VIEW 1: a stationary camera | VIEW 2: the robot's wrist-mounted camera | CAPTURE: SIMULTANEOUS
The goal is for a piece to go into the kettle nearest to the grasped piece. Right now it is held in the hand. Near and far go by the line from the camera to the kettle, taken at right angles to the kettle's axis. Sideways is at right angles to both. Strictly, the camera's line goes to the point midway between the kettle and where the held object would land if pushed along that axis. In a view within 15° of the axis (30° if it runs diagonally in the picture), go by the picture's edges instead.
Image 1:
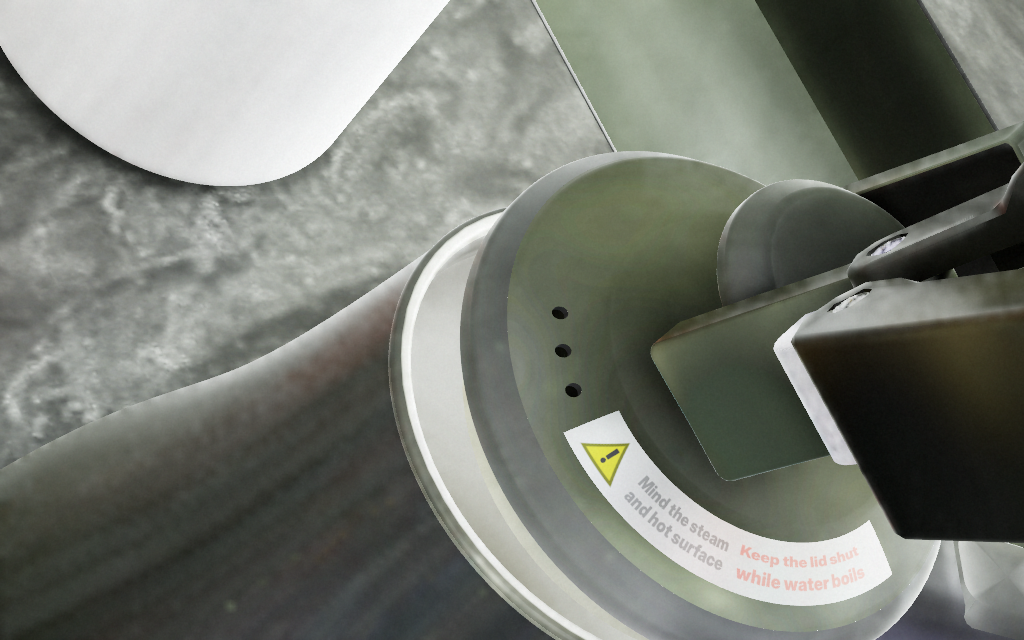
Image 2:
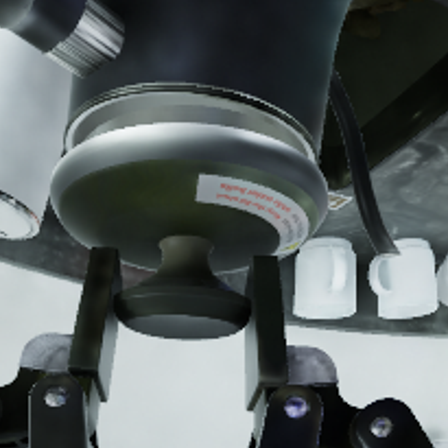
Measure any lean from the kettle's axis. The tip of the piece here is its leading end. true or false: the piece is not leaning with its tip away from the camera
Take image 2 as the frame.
false
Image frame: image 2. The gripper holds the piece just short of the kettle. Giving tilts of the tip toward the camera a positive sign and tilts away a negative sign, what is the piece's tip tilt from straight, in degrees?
-3°
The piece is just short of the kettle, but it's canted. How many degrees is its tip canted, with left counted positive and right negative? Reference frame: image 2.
+4°
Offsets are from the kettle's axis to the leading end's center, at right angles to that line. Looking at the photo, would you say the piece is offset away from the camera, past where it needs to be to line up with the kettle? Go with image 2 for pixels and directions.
No
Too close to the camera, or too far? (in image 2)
Too close.
